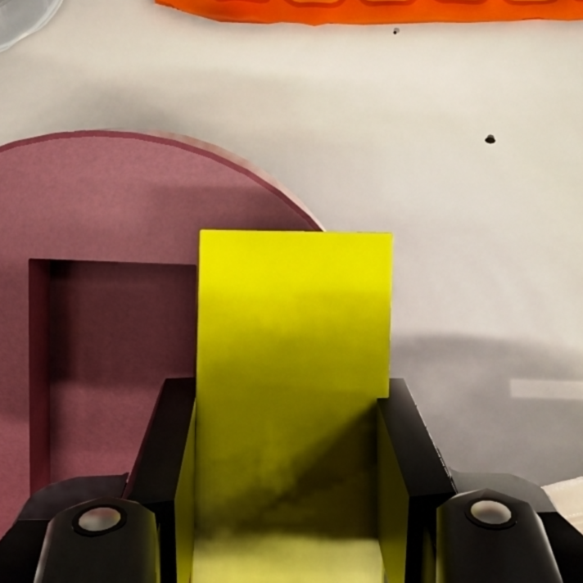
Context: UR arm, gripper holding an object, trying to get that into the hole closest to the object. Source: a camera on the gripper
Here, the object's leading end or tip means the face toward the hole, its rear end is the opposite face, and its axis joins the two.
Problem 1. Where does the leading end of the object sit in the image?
(288, 398)

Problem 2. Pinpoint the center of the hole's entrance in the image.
(110, 418)

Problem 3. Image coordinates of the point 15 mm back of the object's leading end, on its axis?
(293, 452)

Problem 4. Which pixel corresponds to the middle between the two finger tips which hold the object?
(288, 432)

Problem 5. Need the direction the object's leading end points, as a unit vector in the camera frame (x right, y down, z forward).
[-0.06, -0.38, 0.92]

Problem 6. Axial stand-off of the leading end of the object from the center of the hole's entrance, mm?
16.9 mm

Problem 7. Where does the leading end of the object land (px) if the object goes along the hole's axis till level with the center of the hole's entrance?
(284, 365)

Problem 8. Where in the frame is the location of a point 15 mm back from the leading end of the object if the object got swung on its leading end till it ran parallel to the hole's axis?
(294, 435)

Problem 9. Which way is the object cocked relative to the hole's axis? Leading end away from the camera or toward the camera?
Toward

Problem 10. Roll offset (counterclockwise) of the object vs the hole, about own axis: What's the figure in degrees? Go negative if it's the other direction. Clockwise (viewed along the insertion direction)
2

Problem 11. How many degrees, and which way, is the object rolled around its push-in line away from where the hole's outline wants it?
2° counterclockwise.

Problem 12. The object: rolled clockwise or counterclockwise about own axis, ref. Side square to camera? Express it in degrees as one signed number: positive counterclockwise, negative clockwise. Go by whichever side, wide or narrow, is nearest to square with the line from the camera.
-6

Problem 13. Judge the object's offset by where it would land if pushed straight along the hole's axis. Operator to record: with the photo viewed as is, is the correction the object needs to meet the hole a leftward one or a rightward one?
Leftward

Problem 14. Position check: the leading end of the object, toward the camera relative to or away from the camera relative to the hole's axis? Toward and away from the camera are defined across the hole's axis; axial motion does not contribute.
Toward

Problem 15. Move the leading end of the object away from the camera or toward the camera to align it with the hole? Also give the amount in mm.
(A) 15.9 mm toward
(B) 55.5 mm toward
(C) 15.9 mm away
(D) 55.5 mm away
C
